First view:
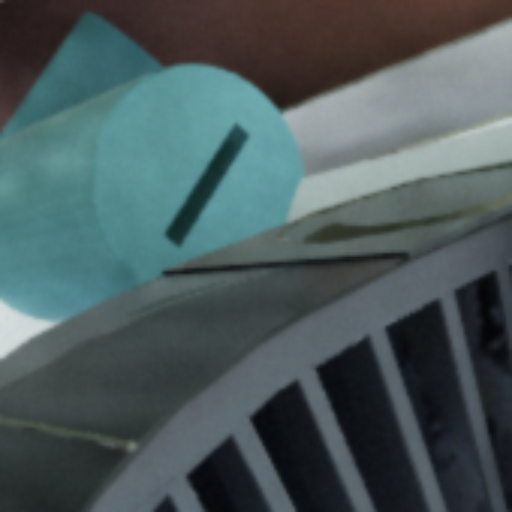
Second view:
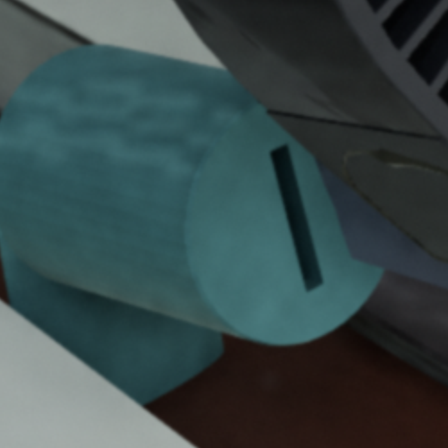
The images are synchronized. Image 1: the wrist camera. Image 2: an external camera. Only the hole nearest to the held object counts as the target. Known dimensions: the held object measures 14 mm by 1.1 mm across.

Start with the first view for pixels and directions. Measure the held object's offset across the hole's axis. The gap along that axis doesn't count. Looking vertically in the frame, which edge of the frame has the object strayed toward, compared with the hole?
The bottom edge
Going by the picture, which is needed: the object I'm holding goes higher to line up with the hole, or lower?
higher
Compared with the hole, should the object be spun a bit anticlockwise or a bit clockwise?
clockwise
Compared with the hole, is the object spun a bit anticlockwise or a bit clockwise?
anticlockwise
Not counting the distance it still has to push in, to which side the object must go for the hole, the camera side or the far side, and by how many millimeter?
To the far side, 2.3 mm.
